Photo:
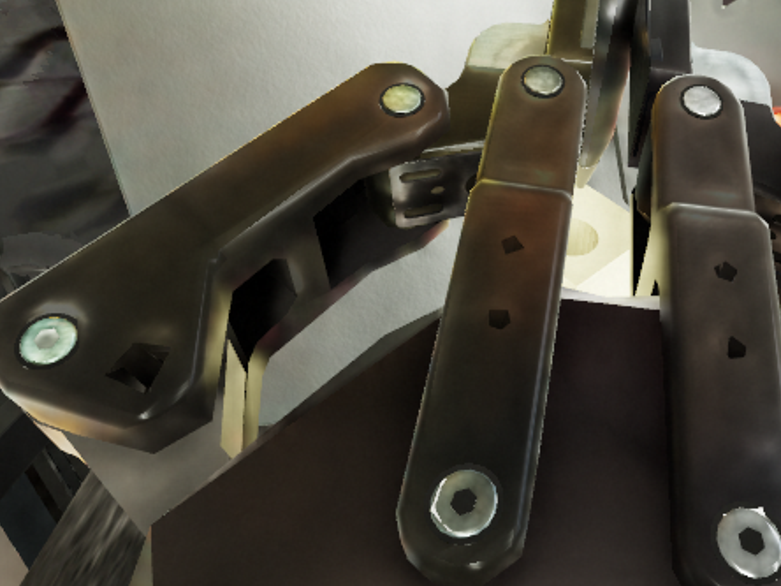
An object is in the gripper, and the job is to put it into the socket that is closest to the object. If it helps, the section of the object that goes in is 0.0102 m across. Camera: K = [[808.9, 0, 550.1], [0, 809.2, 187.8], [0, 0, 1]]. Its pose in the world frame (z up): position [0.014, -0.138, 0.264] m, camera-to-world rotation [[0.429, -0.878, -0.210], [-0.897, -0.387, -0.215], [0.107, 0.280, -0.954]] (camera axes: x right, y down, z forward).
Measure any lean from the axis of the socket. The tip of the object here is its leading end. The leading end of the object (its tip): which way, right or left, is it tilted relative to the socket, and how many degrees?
Left, 1.8°
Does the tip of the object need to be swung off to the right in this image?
Yes.
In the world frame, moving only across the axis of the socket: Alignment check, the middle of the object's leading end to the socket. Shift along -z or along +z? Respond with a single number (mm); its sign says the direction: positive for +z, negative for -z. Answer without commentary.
+2
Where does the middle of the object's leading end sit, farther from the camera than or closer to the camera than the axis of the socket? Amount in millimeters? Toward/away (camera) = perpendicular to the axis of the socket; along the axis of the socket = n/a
Farther, 2 mm
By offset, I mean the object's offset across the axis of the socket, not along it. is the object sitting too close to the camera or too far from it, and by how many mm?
too far from the camera, 2 mm
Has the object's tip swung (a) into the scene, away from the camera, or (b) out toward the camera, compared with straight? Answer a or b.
a
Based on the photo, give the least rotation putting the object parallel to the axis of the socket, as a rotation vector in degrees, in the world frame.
[-4, 11, 0]
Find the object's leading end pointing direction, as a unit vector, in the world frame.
[-0.76, -0.32, -0.56]
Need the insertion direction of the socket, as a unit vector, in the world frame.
[-0.85, -0.36, -0.38]
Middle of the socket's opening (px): [570, 236]
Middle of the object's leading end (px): [580, 185]
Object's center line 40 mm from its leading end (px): [605, 54]
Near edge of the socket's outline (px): [567, 255]
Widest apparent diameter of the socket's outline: 58 px
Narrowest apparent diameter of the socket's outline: 38 px
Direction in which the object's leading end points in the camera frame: [-0.10, 0.64, 0.77]
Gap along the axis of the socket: 14 mm
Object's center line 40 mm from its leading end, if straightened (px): [602, 30]
